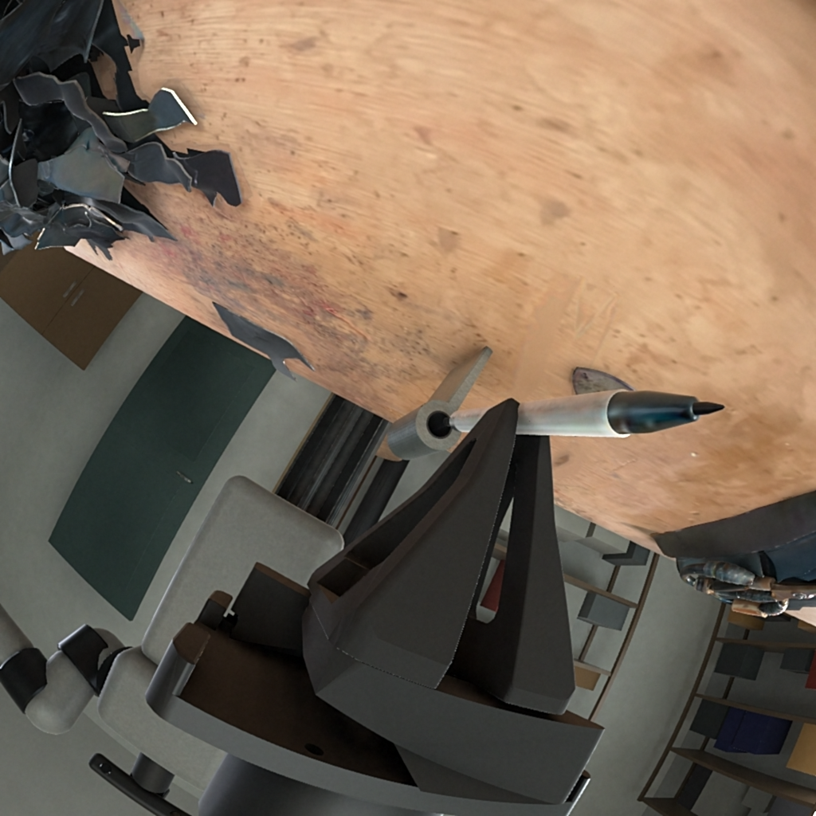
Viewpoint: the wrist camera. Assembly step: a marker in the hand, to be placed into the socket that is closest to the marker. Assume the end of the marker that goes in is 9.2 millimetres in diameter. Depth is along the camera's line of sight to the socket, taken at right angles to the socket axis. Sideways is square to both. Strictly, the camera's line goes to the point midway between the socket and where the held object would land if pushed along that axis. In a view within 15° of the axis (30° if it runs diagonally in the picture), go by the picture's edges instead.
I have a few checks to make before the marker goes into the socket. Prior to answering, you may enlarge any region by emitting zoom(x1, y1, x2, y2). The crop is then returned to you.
zoom(410, 370, 510, 470)
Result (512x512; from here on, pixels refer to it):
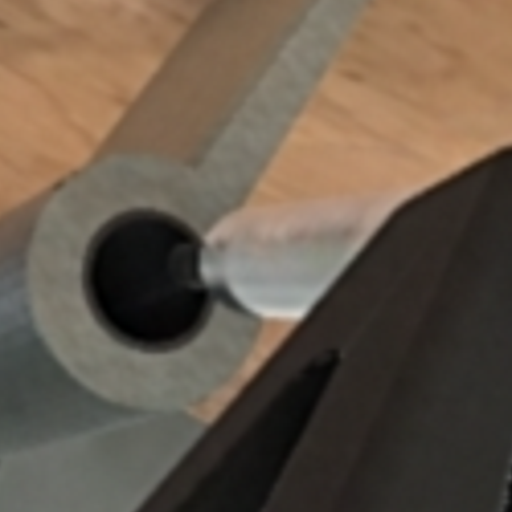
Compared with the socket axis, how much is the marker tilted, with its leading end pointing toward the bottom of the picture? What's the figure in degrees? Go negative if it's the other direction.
-6
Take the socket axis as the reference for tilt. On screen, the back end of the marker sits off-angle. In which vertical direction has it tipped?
Down
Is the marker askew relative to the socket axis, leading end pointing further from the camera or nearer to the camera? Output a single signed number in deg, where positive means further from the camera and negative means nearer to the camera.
12
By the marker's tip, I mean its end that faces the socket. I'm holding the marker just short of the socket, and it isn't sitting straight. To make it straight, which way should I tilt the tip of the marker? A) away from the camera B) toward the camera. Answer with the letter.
B
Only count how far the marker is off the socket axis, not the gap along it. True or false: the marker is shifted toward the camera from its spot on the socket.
False
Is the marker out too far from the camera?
Yes
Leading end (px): [186, 265]
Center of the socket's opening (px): [150, 280]
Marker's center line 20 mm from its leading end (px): [252, 262]
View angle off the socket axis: 26°
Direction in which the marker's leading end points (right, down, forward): [-0.18, 0.04, 0.98]
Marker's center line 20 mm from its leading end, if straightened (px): [286, 221]
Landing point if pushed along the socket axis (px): [176, 269]
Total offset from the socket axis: 3 mm
